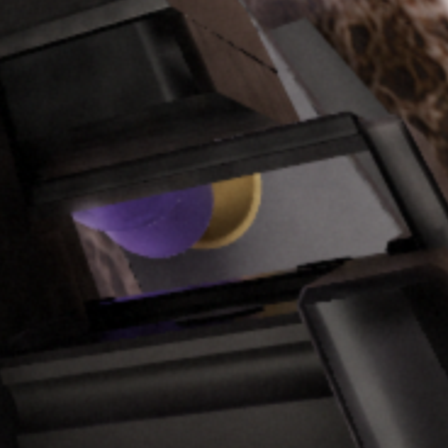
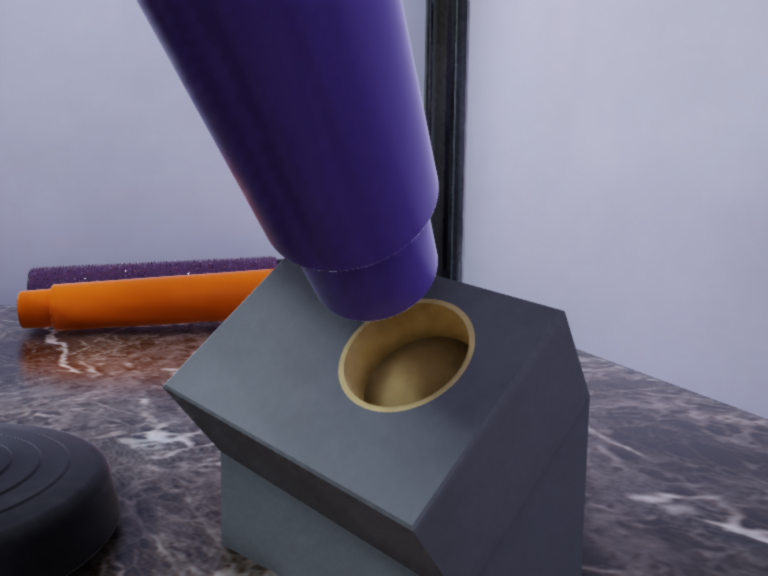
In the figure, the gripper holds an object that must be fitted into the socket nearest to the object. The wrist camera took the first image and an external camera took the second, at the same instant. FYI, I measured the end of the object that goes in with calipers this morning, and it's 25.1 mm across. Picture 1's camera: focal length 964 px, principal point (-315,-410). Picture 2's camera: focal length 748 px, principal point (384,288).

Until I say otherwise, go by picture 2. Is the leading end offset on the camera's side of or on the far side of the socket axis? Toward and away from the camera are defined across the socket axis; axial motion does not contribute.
far side
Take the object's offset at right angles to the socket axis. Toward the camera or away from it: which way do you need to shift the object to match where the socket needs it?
Toward
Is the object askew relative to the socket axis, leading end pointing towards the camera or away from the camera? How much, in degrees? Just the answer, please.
away, 13°
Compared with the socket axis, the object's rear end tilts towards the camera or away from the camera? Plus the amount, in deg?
towards, 13°
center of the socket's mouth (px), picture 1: (185,168)
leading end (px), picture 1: (150,191)
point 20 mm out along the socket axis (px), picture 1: (156,149)
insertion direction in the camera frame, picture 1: [0.60, 0.54, 0.59]
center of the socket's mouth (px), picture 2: (405,352)
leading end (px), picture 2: (375,270)
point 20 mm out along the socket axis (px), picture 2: (368,282)
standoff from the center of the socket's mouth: 16 mm
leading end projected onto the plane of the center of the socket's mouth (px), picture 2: (403,325)
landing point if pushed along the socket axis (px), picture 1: (174,204)
